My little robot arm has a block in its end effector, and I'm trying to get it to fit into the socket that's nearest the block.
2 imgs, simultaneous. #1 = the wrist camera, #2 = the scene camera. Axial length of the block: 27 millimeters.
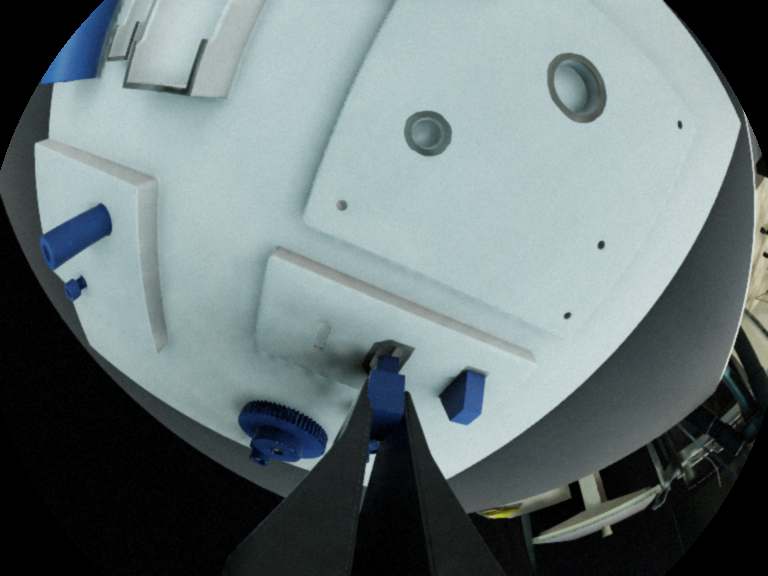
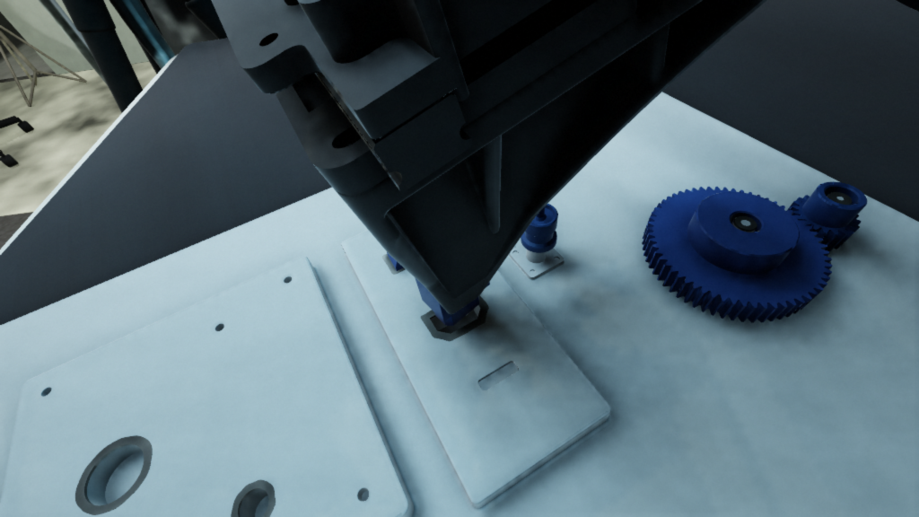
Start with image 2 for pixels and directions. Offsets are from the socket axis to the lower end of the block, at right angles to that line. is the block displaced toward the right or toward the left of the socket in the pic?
toward the right
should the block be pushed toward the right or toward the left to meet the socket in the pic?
toward the left
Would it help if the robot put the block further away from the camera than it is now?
No
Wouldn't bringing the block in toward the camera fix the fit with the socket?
Yes
